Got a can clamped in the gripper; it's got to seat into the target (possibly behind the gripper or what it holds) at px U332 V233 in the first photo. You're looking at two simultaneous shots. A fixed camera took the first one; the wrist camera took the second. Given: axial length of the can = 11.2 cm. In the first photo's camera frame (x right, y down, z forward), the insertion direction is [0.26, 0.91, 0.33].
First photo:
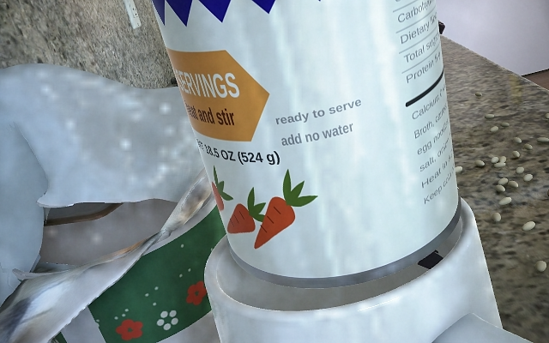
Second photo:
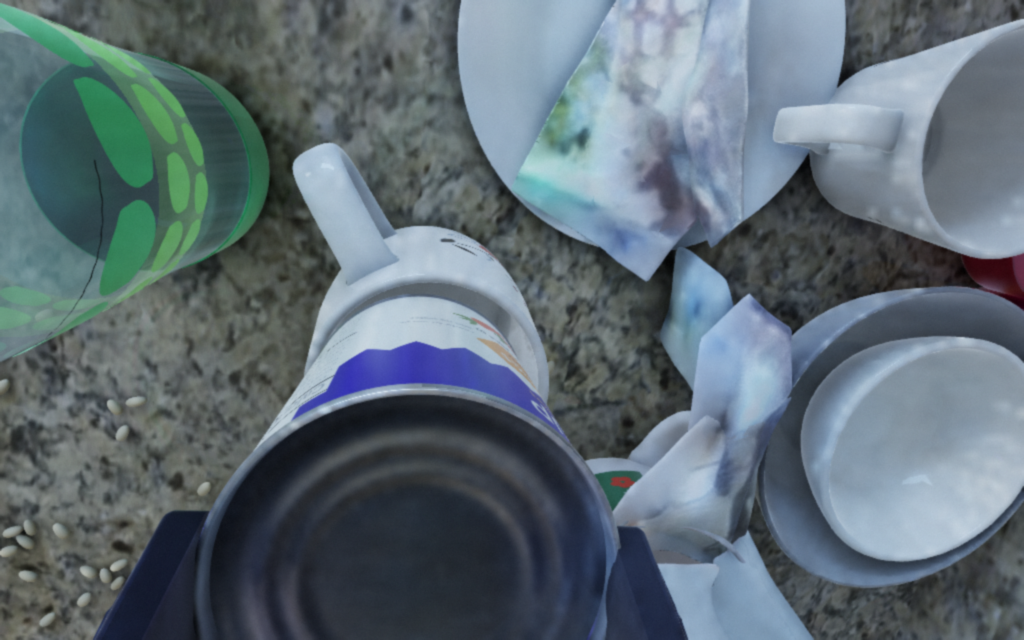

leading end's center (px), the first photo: (340, 214)
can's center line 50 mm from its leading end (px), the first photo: (308, 68)
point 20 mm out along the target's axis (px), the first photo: (318, 178)
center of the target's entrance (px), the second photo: (430, 392)
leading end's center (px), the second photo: (419, 398)
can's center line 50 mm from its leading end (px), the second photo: (418, 454)
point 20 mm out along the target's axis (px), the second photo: (431, 415)
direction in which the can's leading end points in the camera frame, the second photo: [-0.14, -0.18, 0.97]
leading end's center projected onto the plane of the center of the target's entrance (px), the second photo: (419, 392)
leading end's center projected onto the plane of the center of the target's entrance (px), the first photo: (344, 230)
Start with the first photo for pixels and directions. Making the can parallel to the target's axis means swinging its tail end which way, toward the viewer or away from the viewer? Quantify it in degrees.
away, 6 degrees
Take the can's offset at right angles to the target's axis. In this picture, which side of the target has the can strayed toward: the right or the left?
It has strayed toward the right.
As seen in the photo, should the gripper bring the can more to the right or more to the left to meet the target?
It should bring it more to the left.
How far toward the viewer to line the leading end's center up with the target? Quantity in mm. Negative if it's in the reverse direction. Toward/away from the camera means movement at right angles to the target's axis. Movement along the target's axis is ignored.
0.4
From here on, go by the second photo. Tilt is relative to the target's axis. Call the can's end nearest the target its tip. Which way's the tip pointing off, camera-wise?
Away from the camera.
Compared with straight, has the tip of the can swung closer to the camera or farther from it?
farther
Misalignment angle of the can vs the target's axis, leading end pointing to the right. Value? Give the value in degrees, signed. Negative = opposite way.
1
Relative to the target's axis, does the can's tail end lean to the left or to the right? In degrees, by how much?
left, 1 degree
